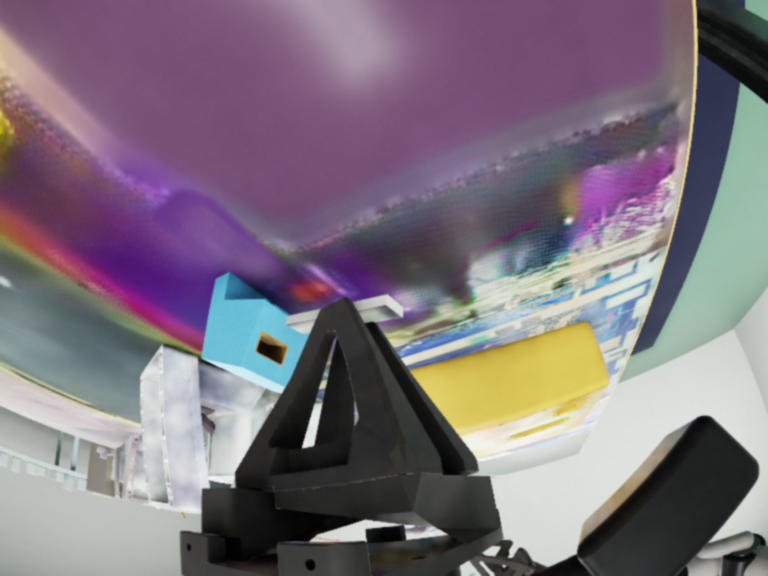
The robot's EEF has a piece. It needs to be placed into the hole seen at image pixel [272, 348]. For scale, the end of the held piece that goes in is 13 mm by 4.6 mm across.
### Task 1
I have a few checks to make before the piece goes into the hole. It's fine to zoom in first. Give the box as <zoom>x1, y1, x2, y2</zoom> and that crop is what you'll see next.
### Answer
<zoom>210, 230, 400, 420</zoom>
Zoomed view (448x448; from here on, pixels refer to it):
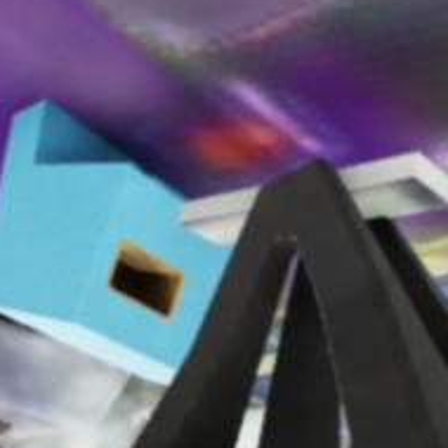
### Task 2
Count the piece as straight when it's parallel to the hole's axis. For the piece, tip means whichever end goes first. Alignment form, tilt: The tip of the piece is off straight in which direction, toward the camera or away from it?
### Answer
The tip is off straight by 2° away from the camera.
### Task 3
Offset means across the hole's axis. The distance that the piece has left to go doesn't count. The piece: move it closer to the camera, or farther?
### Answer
Closer
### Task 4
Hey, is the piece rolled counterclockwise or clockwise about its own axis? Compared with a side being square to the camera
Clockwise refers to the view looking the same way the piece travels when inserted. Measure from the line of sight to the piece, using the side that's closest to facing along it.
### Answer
Clockwise
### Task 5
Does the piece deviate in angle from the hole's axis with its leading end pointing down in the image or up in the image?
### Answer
Down
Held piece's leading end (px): (201, 224)
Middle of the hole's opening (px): (146, 280)
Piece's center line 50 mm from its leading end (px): (411, 185)
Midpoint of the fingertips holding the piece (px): (319, 189)
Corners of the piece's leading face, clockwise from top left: (181, 201), (225, 226), (221, 246), (176, 223)
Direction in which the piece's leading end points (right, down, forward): [-0.84, 0.19, 0.50]
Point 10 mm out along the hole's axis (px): (179, 284)
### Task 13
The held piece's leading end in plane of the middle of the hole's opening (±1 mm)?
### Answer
No
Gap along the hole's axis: 0.013 m
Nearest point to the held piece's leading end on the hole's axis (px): (191, 285)
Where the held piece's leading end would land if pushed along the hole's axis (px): (157, 222)
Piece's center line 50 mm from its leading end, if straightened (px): (418, 233)
